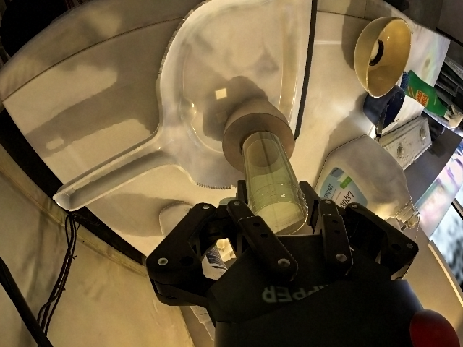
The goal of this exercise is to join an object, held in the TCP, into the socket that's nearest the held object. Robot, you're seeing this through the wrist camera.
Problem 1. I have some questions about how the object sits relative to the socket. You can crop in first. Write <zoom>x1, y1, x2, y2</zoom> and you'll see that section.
<zoom>180, 70, 370, 260</zoom>
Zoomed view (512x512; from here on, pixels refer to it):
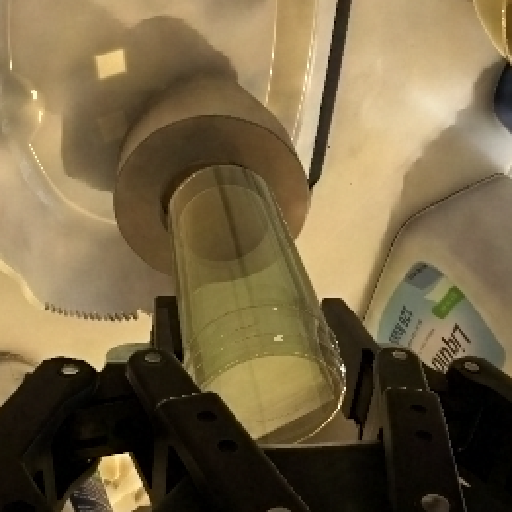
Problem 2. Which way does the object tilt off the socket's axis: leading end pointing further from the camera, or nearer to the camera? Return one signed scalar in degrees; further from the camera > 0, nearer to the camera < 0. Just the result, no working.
1
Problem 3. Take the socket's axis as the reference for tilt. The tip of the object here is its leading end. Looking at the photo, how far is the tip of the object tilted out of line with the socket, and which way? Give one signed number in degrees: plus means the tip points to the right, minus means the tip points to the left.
-4°
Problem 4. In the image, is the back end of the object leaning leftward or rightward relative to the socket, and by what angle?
Rightward, 4°
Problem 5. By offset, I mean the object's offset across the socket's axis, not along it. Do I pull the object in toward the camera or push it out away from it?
Push it out away from the camera, 2 mm.
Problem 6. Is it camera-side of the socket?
Yes.
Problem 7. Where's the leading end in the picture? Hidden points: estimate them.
[221, 213]
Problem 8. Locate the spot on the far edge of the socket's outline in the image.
[217, 250]
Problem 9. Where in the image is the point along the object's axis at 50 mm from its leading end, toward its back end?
[240, 288]
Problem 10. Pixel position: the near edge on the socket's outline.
[206, 158]
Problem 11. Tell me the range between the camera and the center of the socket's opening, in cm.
23.4 cm
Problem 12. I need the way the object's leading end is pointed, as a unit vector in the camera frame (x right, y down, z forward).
[0.00, -0.59, 0.81]
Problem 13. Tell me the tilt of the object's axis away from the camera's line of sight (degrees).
31°
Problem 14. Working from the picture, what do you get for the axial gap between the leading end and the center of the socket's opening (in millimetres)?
9 mm
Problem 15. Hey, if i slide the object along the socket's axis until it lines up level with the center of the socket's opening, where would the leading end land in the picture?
[220, 201]
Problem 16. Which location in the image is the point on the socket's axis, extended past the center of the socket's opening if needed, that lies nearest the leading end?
[213, 218]
